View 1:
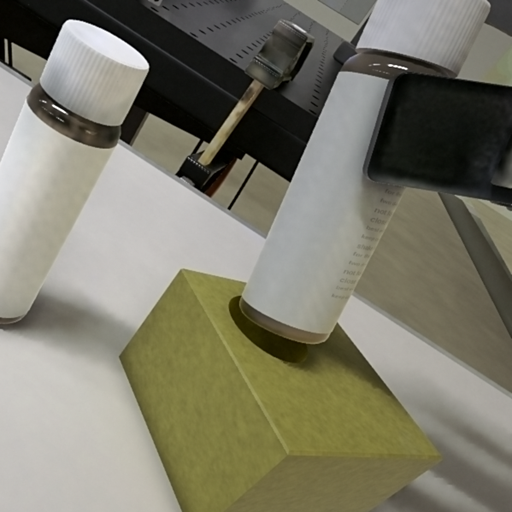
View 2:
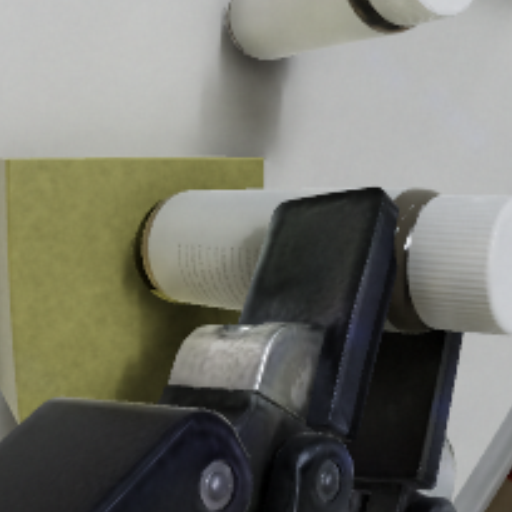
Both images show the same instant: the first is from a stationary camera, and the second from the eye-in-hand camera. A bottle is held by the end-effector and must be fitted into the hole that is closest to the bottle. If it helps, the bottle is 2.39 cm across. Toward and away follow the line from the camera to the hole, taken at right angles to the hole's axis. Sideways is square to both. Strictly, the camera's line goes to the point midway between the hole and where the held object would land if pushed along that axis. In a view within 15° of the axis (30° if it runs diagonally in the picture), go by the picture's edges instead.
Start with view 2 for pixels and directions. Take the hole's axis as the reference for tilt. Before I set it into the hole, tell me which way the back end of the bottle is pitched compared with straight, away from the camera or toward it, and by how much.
Away from the camera by 16°

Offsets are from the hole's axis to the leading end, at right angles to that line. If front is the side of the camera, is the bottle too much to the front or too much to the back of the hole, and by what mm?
Too much to the front, 3.1 mm.

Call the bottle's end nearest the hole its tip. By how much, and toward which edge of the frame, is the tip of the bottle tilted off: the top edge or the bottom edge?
8° toward the bottom edge

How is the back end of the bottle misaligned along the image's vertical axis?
Tilted up
